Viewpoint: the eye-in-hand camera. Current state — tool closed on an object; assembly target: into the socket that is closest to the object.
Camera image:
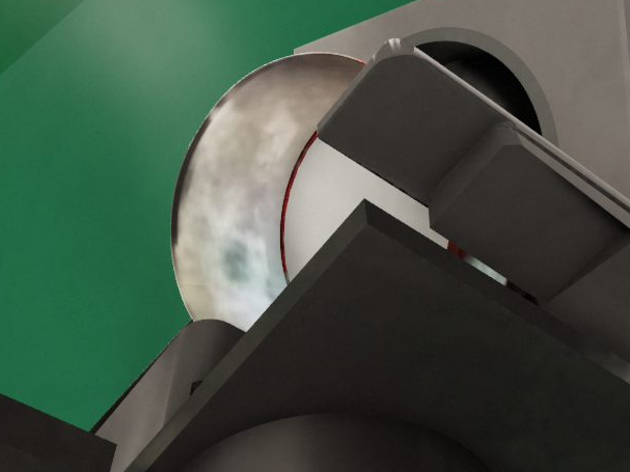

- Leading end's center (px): [386, 224]
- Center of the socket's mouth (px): [419, 179]
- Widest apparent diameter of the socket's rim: 288 px
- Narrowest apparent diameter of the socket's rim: 219 px
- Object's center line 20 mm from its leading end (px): [341, 218]
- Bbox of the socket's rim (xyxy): [322, 41, 545, 326]
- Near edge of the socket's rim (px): [543, 197]
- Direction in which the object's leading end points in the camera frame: [0.64, 0.19, 0.75]
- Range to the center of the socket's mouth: 22.8 cm
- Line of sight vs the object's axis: 38°
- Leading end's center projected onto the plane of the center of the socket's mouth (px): [402, 227]
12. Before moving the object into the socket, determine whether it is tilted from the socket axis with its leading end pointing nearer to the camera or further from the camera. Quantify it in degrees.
6° further
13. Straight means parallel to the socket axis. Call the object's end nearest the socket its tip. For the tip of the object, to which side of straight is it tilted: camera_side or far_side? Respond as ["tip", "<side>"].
["tip", "far_side"]
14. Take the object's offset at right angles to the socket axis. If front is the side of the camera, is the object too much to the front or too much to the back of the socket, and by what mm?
Too much to the back, 3 mm.
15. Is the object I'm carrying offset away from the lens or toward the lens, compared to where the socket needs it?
It's offset away from the lens.
